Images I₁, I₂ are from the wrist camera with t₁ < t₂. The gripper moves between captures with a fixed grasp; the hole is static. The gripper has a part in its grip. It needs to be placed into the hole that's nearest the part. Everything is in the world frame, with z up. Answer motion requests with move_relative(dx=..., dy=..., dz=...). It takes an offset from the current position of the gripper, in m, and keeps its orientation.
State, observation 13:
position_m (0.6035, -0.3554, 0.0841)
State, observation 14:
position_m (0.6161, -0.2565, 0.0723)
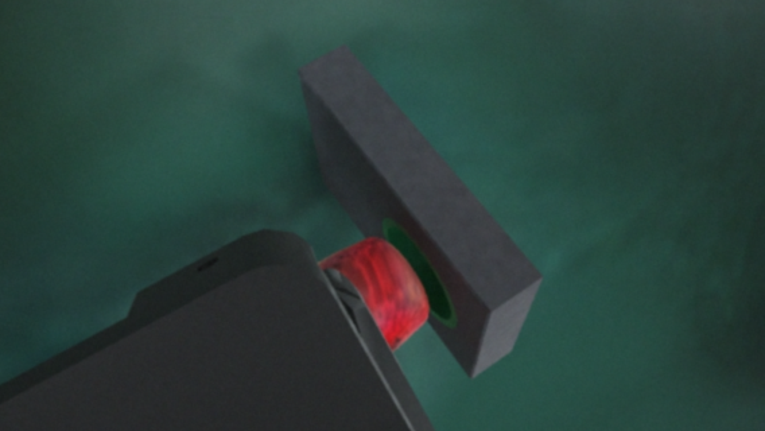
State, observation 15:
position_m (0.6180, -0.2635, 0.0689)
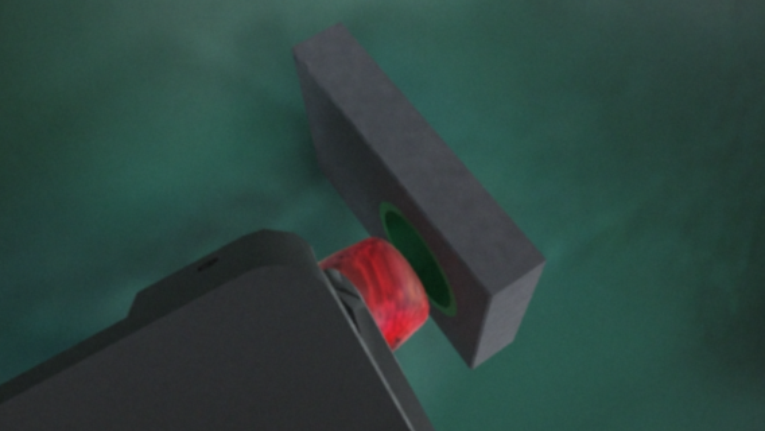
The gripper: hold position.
move_relative(dx=0.0000, dy=0.0000, dz=0.0000)
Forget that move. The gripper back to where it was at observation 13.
move_relative(dx=-0.0145, dy=-0.0919, dz=0.0152)
